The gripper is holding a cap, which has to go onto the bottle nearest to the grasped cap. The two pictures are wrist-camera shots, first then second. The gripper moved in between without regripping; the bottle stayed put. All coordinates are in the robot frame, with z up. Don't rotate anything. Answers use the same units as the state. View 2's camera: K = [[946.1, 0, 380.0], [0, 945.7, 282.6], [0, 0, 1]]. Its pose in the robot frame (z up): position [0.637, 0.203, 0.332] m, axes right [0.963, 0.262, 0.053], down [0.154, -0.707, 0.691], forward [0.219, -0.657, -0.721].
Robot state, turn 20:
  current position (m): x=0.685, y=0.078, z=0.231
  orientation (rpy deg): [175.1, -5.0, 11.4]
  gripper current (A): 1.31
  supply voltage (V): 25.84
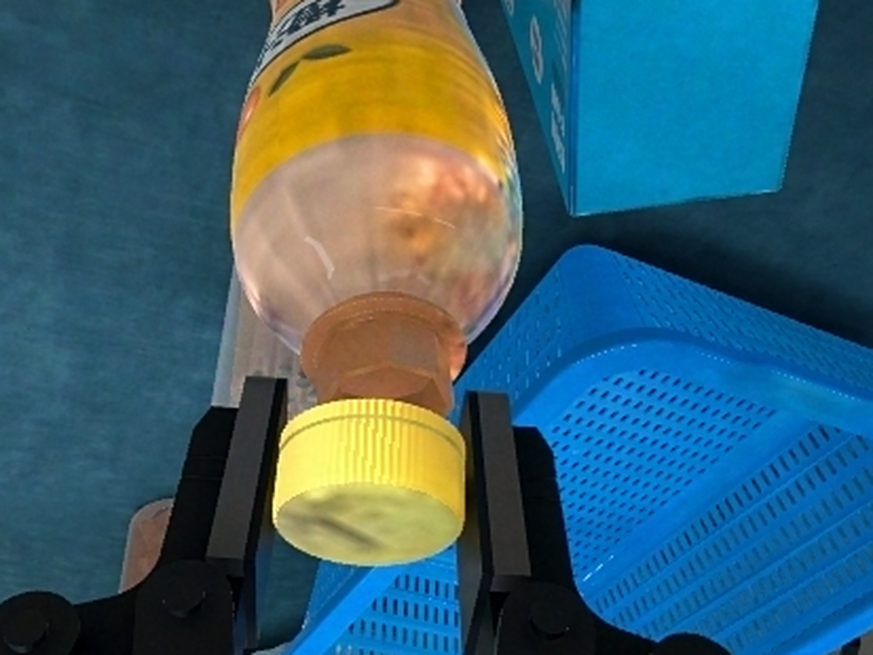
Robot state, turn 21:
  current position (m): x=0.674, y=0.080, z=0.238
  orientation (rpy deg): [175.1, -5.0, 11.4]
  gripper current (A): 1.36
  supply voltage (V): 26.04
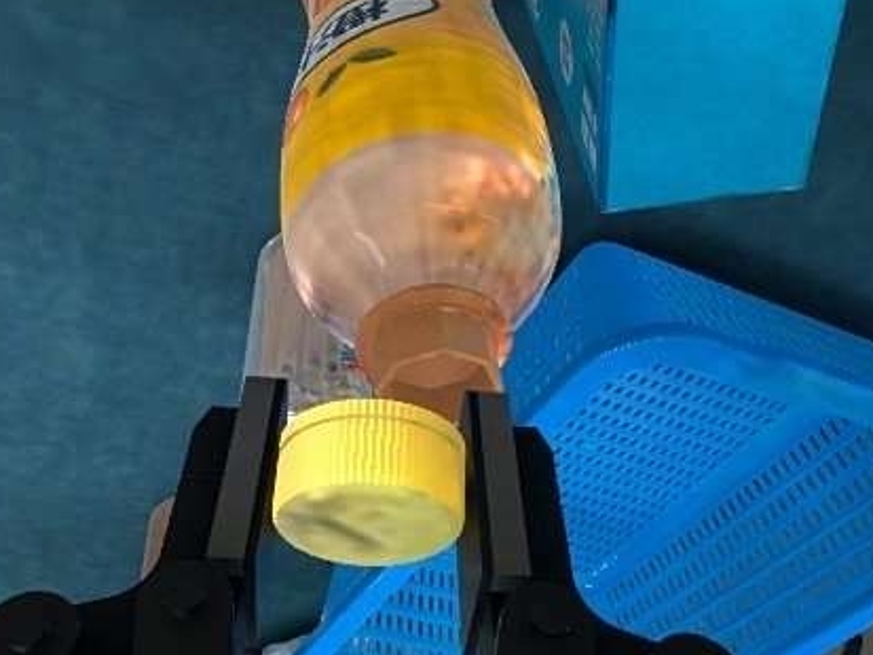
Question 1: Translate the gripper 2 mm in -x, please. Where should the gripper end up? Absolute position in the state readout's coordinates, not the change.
x=0.672, y=0.080, z=0.238
